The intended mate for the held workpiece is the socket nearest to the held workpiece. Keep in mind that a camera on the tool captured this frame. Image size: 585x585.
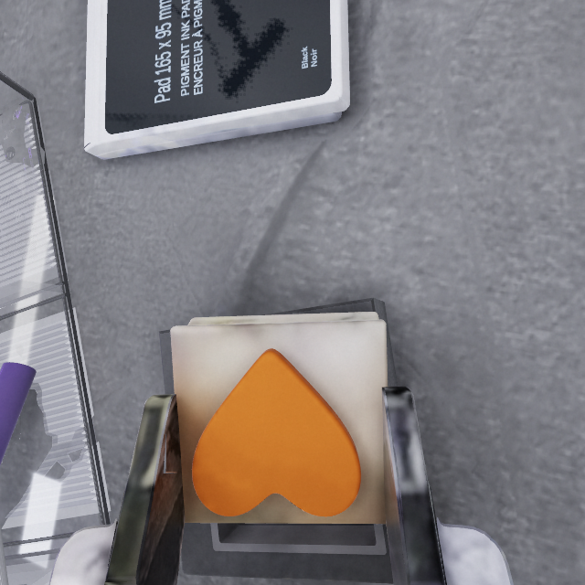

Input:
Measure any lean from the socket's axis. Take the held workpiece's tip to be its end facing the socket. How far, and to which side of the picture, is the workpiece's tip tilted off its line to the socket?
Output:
14° to the left
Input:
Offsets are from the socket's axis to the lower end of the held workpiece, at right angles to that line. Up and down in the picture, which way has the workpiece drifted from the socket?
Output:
Up
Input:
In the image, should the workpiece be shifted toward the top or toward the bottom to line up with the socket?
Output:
Toward the bottom
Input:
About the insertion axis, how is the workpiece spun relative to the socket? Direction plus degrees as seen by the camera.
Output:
CW 7°
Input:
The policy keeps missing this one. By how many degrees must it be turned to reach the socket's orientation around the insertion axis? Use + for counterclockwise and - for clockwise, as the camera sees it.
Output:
7°
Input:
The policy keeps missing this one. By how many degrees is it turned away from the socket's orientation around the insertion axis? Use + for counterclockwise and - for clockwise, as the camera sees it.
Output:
-7°
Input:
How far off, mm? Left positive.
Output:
-8.1 mm
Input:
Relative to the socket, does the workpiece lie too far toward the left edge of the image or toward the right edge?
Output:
It lies too far toward the right edge.
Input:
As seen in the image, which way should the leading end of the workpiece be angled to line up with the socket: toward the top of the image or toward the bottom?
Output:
bottom
